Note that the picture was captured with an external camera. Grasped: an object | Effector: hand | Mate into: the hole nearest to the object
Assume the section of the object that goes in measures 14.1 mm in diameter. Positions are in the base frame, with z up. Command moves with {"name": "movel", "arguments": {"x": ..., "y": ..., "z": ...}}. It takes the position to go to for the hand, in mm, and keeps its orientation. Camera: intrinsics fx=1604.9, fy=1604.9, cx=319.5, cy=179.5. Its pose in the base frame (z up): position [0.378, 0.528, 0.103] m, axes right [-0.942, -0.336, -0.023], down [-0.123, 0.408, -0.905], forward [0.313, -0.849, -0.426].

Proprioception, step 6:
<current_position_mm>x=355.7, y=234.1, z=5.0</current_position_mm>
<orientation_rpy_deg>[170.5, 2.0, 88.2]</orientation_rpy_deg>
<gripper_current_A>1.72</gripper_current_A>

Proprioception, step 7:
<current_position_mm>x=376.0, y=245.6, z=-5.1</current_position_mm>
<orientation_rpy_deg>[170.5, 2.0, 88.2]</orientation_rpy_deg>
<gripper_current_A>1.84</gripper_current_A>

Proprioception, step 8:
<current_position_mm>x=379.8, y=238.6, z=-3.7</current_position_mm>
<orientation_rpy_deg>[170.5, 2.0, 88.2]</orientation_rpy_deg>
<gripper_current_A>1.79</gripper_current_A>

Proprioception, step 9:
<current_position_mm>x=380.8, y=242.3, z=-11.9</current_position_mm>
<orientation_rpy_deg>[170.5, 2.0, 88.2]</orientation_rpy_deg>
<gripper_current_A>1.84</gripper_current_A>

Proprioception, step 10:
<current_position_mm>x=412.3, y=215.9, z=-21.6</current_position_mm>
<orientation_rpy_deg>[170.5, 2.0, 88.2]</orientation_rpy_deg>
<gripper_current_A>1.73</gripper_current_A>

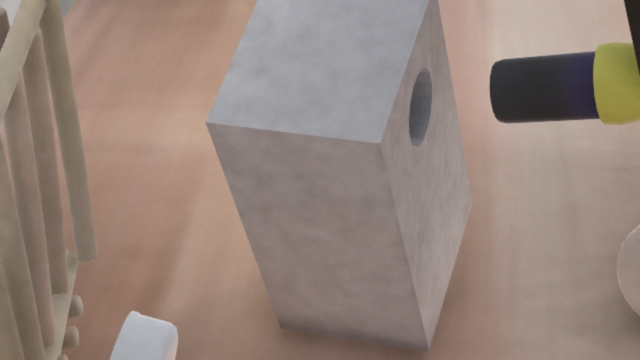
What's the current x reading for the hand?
412.3
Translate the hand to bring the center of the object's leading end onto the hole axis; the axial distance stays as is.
{"name": "movel", "arguments": {"x": 412.3, "y": 215.2, "z": -27.8}}
